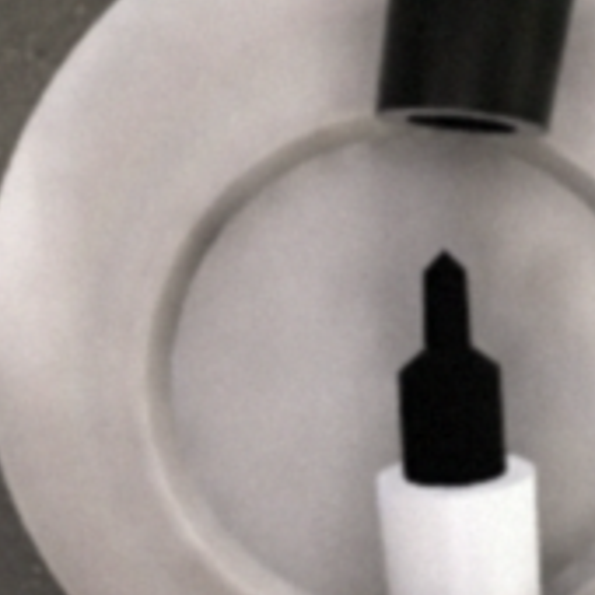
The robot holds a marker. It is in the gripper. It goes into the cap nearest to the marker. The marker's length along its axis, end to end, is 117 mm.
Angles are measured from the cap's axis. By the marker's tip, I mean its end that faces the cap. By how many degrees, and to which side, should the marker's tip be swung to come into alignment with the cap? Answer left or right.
8.0 degrees, right
